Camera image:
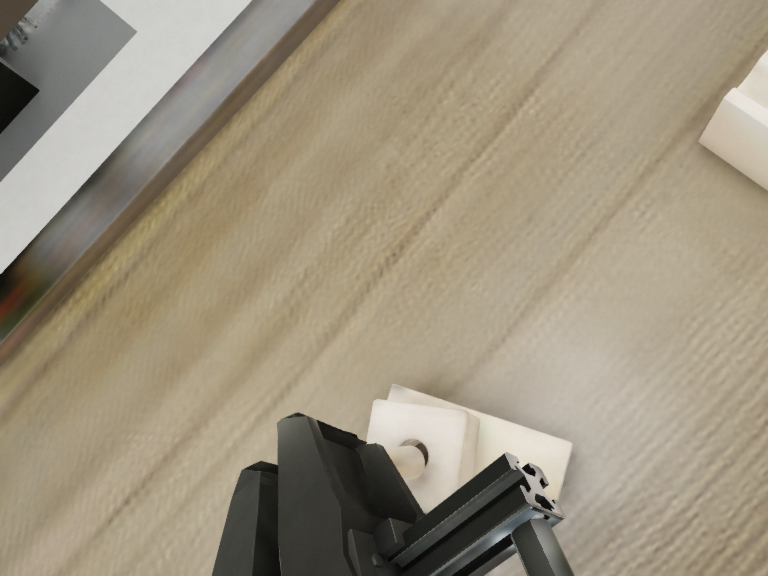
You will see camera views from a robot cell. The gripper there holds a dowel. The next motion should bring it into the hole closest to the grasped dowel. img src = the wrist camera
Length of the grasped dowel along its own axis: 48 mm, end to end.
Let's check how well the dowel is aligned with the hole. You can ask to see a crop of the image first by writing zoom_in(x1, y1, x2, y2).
zoom_in(370, 410, 470, 510)
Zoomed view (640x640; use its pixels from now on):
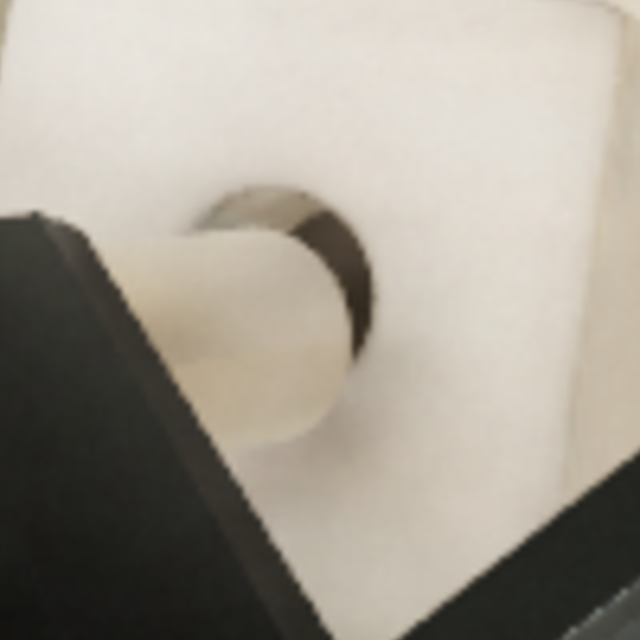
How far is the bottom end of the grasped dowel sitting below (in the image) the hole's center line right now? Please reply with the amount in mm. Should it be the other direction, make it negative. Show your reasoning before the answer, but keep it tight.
Leading end at (265, 334), hole at (270, 294)
Gap along the axis ≈ 3.2 mm
Pushed straight in, it lands at (281, 335)
Its miss has a component of 40.5 px toward the bottom of the picture
Scale that way ≈ 22.8 px/mm
Offset = 40.5 / 22.8 = 1.8 mm
So: 1.8
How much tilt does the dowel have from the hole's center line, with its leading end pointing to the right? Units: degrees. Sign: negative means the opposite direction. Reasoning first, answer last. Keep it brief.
Leading end at (265, 334)
10 mm back along its center line: (145, 353)
If it were straight, that would be at (210, 330)
The difference has a component of 68.5 px to the left
At about 22.8 px/mm, that's 68.5 / 22.8 = 3.0 mm
Its tail end leans asin(3.0 / 10) = 17° that way, so its leading end points to the right
So: 17
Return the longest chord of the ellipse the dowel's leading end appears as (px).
216 px
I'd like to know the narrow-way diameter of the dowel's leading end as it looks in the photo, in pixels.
177 px
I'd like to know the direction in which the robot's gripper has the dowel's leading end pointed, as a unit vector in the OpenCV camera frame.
[0.55, 0.14, 0.83]
